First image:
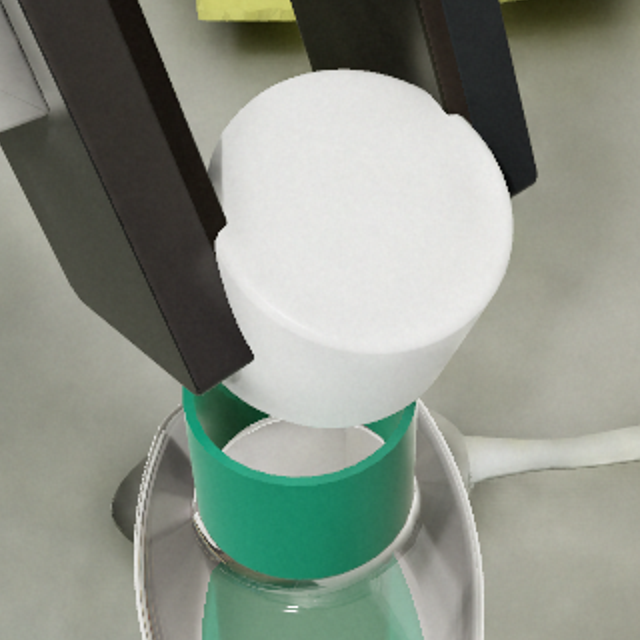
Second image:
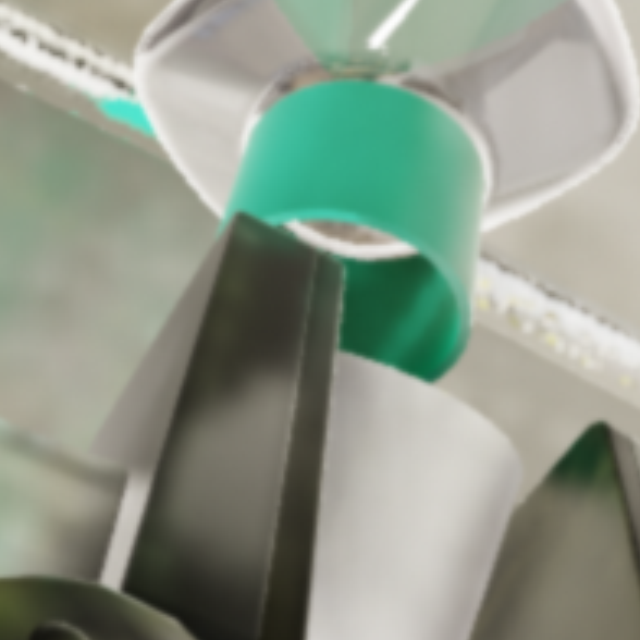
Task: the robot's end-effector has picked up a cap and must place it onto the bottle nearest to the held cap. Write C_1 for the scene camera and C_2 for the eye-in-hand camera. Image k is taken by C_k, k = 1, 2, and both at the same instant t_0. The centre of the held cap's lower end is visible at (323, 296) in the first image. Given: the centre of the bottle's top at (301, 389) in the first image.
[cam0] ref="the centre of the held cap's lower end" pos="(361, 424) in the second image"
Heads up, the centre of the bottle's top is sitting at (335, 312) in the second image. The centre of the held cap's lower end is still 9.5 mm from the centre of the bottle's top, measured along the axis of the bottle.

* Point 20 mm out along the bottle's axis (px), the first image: (293, 234)
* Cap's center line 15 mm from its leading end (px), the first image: (358, 221)
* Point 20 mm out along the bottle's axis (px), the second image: (288, 537)
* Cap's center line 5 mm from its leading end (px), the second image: (337, 489)
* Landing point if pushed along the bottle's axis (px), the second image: (378, 325)
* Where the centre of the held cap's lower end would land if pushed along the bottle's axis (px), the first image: (325, 365)

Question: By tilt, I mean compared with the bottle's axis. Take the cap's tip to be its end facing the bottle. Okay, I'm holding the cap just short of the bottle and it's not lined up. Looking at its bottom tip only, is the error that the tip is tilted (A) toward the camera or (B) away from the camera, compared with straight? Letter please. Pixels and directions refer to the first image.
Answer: B

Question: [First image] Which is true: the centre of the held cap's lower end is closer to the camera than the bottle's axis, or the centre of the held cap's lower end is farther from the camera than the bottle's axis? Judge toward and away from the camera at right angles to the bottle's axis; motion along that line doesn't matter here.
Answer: Farther

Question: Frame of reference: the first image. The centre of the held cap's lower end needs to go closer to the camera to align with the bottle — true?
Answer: Yes

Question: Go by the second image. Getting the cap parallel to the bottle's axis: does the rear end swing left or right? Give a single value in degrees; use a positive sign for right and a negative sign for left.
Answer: 9

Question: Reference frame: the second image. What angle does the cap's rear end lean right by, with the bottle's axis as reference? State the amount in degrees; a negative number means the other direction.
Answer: -9
